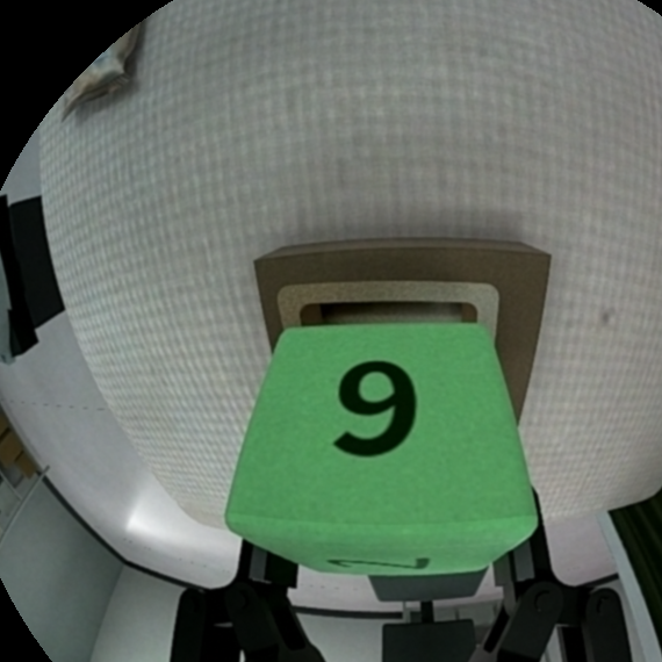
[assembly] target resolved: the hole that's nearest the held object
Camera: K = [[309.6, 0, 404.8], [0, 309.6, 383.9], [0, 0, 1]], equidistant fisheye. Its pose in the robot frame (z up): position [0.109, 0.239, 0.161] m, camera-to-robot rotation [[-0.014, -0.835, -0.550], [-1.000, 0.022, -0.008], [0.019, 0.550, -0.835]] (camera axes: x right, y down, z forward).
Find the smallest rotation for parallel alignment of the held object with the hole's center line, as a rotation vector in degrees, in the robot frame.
[0, 16, 0]

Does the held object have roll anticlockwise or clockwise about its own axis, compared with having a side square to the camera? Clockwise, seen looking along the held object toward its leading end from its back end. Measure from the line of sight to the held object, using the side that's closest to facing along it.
Anticlockwise

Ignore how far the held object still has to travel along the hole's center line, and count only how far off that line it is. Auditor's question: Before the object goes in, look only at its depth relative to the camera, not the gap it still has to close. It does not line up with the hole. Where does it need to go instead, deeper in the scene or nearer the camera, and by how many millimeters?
Deeper in the scene, 5.5 mm

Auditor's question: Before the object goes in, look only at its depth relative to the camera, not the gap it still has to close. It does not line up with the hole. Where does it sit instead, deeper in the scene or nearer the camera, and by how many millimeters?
Nearer the camera, 5.5 mm

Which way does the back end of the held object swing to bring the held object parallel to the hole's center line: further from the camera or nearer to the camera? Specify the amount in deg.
15.7° nearer

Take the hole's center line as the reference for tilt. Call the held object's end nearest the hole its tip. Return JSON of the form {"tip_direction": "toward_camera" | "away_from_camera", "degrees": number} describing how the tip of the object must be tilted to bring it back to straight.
{"tip_direction": "away_from_camera", "degrees": 15.7}

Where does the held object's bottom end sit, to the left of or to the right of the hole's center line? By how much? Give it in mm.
0.3 mm left

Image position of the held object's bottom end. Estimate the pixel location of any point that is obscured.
(390, 386)

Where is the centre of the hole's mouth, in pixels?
(391, 376)

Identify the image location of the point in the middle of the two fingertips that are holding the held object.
(389, 483)

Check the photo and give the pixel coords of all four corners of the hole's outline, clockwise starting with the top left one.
(298, 304), (481, 299), (465, 434), (324, 436)

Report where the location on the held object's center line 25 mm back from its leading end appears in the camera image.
(389, 438)

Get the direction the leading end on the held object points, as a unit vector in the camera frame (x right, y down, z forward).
[-0.02, -0.76, 0.65]

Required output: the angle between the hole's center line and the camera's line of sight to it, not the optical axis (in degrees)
32.0

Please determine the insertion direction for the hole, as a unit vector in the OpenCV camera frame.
[-0.02, -0.55, 0.83]

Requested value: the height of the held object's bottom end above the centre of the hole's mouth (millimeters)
16.5

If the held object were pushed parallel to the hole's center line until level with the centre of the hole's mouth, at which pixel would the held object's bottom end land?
(391, 366)

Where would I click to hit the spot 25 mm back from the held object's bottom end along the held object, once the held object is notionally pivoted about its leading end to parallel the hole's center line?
(389, 426)

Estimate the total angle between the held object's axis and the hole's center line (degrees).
15.7
